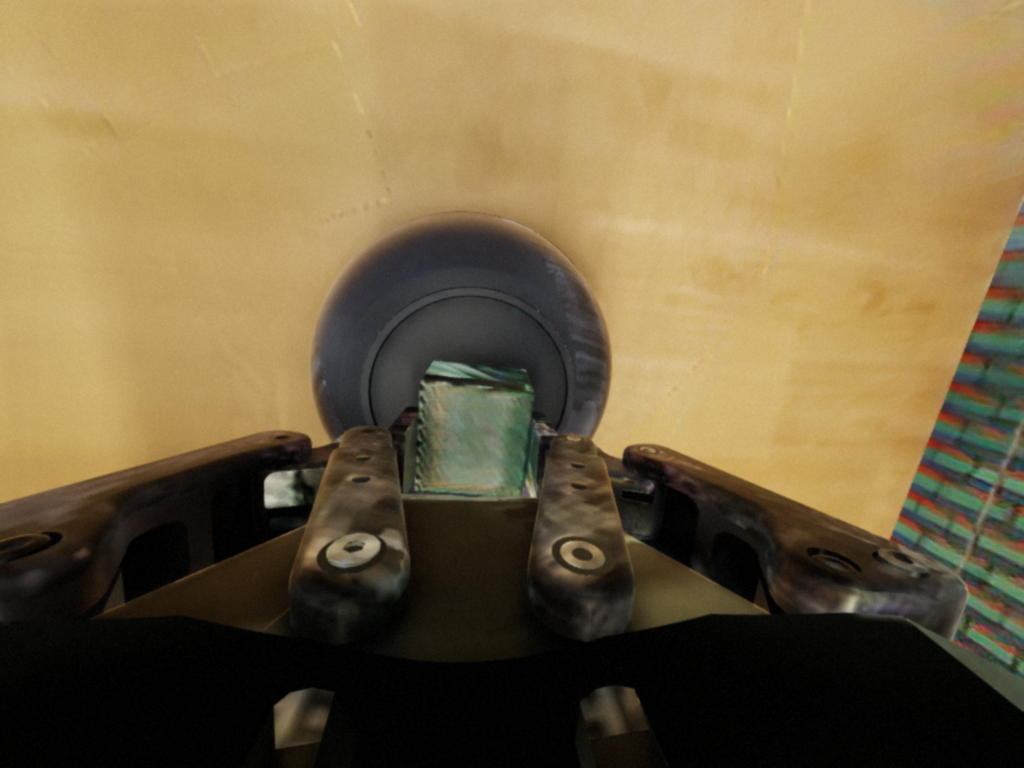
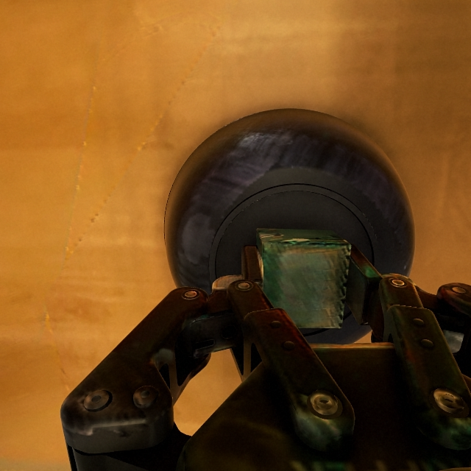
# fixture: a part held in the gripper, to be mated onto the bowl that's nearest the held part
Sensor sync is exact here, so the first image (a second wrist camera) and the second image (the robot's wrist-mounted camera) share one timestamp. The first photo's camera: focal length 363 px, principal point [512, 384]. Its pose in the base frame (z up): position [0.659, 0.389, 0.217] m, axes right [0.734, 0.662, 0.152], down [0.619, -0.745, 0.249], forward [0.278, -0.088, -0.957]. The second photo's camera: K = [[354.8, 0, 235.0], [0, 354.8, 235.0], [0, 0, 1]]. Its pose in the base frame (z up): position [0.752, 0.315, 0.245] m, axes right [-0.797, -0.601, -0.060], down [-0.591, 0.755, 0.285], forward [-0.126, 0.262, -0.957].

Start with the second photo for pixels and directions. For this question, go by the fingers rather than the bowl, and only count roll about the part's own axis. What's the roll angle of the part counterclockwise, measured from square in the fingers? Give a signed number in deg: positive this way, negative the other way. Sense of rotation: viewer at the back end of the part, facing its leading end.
-2
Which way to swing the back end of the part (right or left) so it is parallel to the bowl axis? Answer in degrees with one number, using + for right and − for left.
-5
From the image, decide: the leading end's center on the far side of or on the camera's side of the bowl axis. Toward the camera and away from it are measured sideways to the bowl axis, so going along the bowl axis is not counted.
camera's side
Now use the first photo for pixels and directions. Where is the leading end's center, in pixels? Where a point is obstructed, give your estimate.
[476, 412]
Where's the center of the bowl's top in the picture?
[474, 394]
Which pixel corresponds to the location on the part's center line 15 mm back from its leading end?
[475, 426]
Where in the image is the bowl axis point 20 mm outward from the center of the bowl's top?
[477, 408]
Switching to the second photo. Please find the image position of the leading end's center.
[291, 266]
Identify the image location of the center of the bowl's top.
[290, 268]
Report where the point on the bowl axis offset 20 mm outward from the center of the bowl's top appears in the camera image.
[294, 283]
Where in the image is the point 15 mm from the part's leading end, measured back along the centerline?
[297, 277]
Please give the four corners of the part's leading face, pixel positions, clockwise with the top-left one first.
[256, 227], [332, 229], [324, 303], [253, 302]
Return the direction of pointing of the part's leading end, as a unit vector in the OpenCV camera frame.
[-0.02, -0.26, 0.97]
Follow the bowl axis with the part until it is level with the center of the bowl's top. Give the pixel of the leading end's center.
[290, 259]
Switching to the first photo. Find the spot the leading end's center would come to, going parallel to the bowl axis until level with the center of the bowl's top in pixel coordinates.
[475, 404]
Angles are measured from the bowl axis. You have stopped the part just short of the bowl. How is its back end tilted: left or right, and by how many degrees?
Left, 5°
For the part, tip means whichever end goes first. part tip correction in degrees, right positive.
-5
